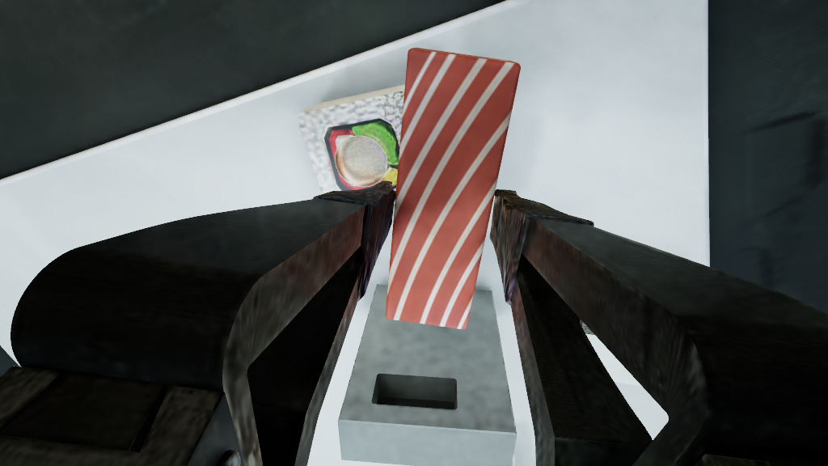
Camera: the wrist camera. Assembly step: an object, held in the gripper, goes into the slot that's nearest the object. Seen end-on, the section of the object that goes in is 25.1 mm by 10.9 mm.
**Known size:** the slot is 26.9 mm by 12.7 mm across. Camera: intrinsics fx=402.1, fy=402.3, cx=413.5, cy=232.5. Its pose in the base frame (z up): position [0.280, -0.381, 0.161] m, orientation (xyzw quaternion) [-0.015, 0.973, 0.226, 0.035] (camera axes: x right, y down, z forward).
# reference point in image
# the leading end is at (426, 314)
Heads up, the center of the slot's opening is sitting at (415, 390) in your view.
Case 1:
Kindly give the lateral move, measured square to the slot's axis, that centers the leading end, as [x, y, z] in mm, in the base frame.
[2.5, 0.0, 8.1]
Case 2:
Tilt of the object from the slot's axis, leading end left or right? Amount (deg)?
Left, 5°
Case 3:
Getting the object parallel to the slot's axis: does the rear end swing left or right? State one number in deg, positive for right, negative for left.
-5
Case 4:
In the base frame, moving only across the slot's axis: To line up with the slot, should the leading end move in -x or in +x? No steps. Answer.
+x
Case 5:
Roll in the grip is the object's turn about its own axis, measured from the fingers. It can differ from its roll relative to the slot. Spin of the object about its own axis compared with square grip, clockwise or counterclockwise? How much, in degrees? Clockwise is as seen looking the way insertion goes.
0°
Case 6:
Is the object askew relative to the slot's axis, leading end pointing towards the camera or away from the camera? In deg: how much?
0°
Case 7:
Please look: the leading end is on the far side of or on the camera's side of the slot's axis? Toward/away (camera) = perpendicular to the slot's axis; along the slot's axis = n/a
Far side
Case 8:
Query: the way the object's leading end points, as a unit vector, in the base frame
[0.09, 1.00, 0.00]
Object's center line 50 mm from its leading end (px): (449, 160)
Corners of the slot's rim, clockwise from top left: (377, 373), (456, 378), (457, 410), (370, 403)
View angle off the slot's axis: 42°
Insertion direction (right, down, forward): [-0.01, 0.90, 0.44]
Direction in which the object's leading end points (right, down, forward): [-0.11, 0.89, 0.45]
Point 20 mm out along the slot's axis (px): (416, 342)
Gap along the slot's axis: 24 mm
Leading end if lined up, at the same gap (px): (416, 331)
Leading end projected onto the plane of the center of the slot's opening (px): (424, 372)
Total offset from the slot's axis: 9 mm
